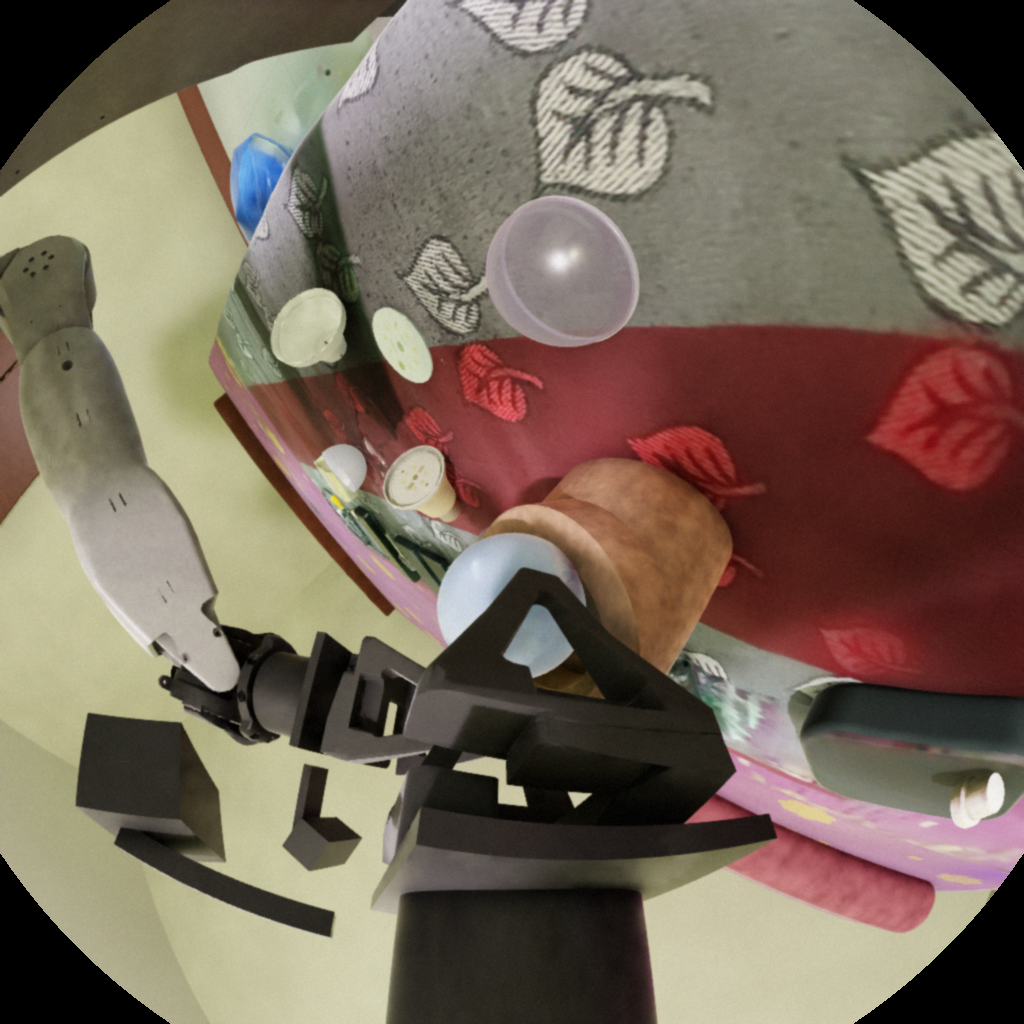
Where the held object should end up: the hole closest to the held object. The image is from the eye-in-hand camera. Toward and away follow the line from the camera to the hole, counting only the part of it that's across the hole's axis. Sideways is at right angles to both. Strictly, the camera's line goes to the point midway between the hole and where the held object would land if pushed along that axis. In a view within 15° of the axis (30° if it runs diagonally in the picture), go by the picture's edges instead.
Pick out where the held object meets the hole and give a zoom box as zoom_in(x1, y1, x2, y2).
zoom_in(360, 410, 690, 740)
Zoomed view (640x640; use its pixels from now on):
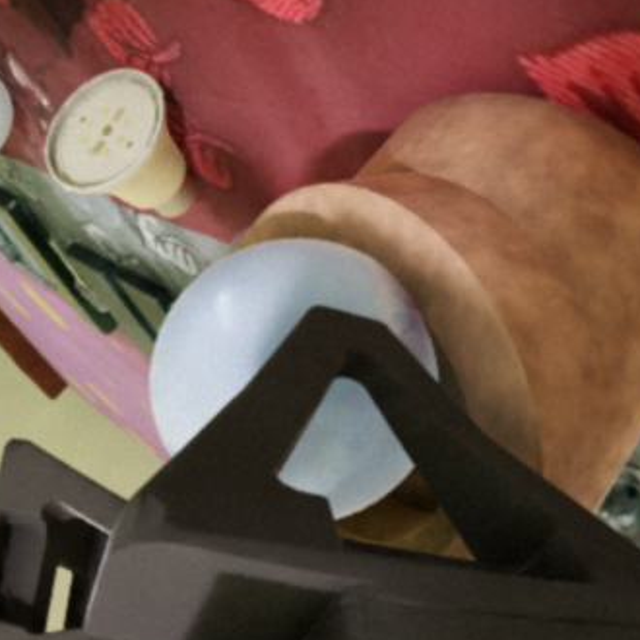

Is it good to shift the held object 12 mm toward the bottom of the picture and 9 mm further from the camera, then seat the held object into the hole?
No. Swing the held object's back end 5.9° further from the camera, pivoting on its leading end. Then make that move, and slide it straight in.

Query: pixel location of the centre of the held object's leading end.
(336, 368)

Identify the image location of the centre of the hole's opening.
(347, 420)

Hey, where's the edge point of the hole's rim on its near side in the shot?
(436, 393)

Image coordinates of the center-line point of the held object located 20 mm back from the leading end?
(267, 390)

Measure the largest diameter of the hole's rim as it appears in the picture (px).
262

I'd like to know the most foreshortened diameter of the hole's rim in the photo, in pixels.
163

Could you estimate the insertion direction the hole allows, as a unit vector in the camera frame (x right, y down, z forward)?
[0.79, -0.12, 0.60]

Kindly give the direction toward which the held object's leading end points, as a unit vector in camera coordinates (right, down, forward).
[0.73, -0.08, 0.68]

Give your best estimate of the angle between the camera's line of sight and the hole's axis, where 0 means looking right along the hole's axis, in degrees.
53.5

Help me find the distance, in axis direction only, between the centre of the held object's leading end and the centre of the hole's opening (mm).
5

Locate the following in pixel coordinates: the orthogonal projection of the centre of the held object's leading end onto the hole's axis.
(332, 426)

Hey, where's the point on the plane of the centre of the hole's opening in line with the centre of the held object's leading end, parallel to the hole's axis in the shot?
(352, 363)

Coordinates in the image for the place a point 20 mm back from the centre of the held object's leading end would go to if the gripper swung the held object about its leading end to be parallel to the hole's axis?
(261, 392)
